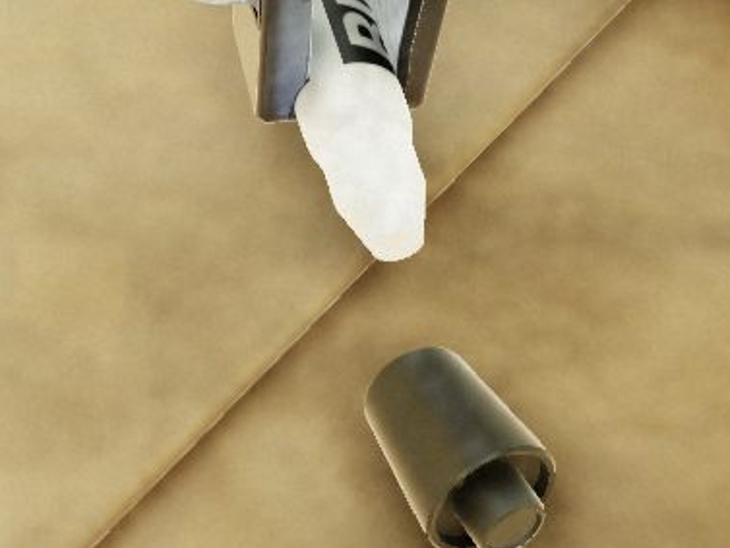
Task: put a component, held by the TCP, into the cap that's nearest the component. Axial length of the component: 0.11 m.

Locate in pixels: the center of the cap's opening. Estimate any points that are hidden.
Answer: (413, 388)
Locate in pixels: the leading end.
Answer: (398, 245)
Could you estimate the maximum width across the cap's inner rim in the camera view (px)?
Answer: 106
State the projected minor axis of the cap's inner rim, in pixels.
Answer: 65
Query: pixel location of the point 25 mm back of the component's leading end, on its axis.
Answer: (354, 118)
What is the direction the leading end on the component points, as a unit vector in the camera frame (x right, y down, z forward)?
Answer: [0.34, 0.87, -0.36]
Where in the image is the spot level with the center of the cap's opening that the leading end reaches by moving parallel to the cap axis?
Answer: (481, 354)
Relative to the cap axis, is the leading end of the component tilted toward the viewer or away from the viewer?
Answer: Away
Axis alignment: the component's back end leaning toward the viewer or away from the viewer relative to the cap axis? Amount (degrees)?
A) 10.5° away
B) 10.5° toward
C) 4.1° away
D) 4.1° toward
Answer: B
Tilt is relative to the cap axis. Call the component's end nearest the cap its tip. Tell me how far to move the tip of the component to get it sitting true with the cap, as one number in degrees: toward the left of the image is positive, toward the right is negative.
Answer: -15.6°
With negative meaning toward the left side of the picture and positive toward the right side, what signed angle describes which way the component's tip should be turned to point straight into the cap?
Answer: +15.6°
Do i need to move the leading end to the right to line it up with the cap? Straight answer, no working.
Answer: No
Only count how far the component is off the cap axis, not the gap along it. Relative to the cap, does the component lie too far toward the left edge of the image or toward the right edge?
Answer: It lies too far toward the right edge.
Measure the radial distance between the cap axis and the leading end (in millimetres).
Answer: 11
